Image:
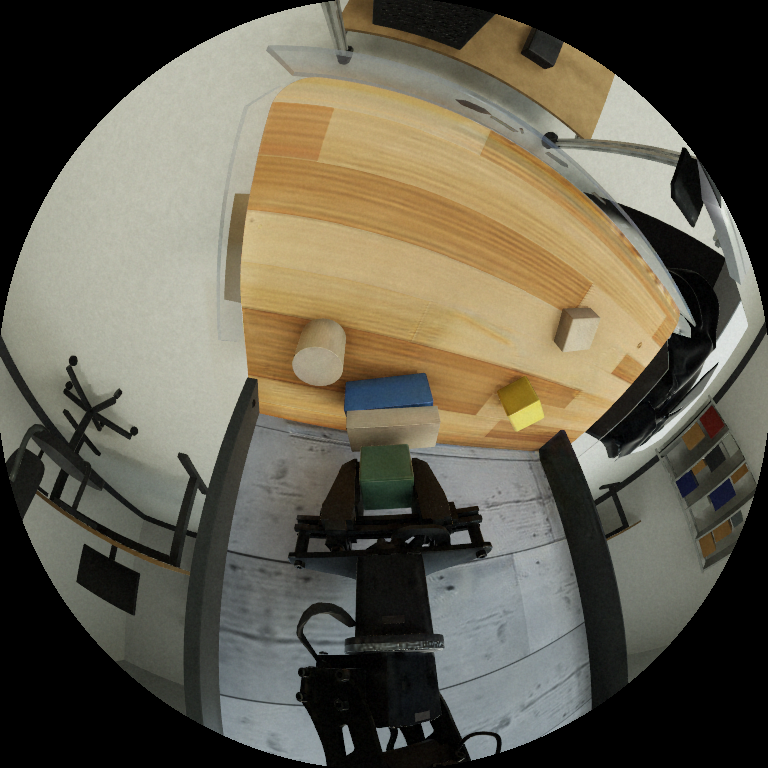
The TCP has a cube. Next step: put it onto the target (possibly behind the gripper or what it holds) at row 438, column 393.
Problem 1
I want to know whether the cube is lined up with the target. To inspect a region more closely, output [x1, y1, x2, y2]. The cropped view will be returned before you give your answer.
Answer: [290, 380, 490, 580]
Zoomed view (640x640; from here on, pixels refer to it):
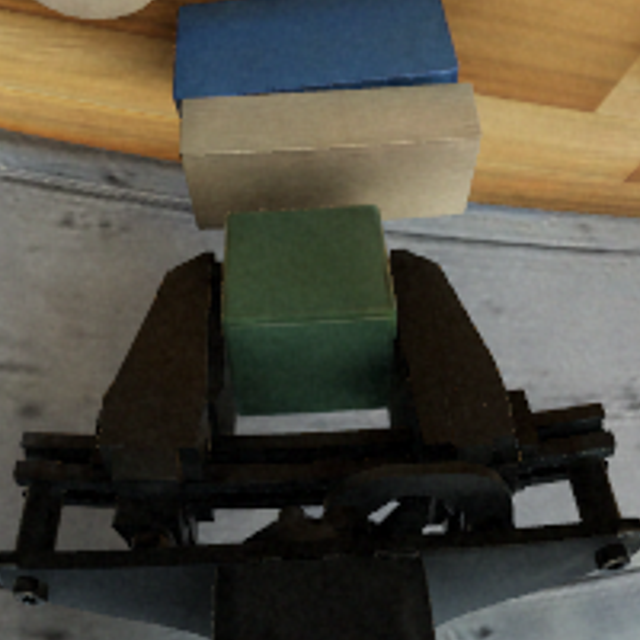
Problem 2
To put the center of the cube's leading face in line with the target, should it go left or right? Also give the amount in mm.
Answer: Right, 6.7 mm
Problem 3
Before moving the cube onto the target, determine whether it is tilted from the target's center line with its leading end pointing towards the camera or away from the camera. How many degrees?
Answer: Away, 18°
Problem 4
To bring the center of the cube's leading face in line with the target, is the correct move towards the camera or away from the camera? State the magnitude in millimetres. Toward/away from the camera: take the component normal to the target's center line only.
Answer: Towards, 7.0 mm
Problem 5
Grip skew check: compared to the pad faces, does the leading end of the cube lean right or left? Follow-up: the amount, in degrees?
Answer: 0°
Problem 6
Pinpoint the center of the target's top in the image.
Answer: [332, 188]
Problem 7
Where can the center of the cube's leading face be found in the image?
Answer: [305, 258]
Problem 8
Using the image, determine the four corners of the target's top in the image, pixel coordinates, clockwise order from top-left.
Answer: [178, 155], [484, 136], [465, 214], [196, 231]
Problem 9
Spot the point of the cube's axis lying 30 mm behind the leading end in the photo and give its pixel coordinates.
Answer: [311, 369]
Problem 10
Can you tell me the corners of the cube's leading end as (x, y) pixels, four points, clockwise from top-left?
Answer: [225, 208], [379, 200], [377, 302], [238, 310]
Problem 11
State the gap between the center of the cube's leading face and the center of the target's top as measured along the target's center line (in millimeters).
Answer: 12.4 mm
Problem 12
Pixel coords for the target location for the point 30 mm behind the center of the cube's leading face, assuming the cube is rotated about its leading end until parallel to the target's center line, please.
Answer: [314, 393]
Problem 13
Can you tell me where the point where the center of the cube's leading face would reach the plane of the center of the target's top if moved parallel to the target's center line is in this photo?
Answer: [302, 208]
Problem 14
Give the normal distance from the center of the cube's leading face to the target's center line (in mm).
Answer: 9.7 mm
